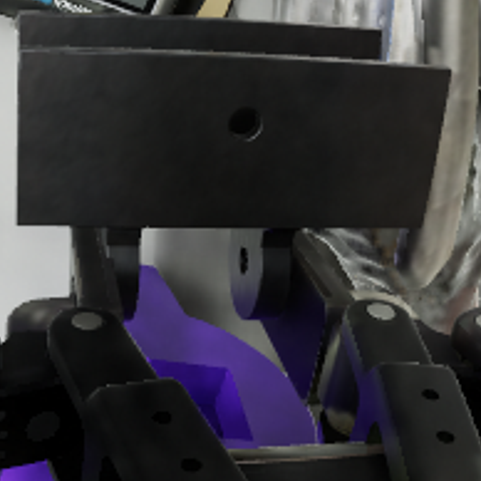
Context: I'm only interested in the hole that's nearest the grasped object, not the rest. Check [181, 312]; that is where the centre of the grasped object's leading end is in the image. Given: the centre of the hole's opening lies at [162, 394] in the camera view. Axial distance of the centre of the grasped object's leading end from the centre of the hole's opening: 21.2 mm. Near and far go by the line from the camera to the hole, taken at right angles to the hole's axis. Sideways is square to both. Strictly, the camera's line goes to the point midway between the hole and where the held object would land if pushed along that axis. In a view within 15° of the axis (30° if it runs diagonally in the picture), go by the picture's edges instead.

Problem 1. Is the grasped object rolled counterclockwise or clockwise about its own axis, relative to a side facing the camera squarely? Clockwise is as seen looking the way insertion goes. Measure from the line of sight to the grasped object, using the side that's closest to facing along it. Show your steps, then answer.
Across its leading end, its midline runs from [95, 312] to [264, 311]
Square to the camera, that would run from [96, 301] to [267, 322]
So it's rolled about 14° counterclockwise
=> Counterclockwise
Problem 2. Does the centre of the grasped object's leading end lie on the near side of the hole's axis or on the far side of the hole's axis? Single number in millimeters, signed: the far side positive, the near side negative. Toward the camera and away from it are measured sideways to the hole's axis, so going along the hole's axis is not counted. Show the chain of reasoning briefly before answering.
Leading end at [181, 312], hole at [162, 394]
Gap along the axis ≈ 21.2 mm
Pushed straight in, it lands at [154, 391]
Its miss has a component of 0.1 px to the far side
Scale that way ≈ 2.65 px/mm
Offset = 0.1 / 2.65 = 0.0 mm
=> 0.0
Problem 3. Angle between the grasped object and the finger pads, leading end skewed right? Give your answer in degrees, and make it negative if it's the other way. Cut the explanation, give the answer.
0
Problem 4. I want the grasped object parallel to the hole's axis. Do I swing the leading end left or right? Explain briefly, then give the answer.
Leading end at [181, 312]
50 mm back along its center line: [208, 75]
If it were straight, that would be at [253, 83]
The difference has a component of 45.6 px left
At about 5.43 px/mm, that's 45.6 / 5.43 = 8.4 mm
Its back end leans asin(8.4 / 50) = 10° that way, so its leading end points right
=> Left
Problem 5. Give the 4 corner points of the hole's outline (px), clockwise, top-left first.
[75, 348], [229, 368], [254, 441], [82, 422]
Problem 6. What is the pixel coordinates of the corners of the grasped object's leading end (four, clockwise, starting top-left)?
[92, 297], [257, 297], [272, 326], [97, 327]
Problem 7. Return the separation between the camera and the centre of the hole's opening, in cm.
18.1 cm
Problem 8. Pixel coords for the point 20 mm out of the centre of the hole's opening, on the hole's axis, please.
[189, 320]
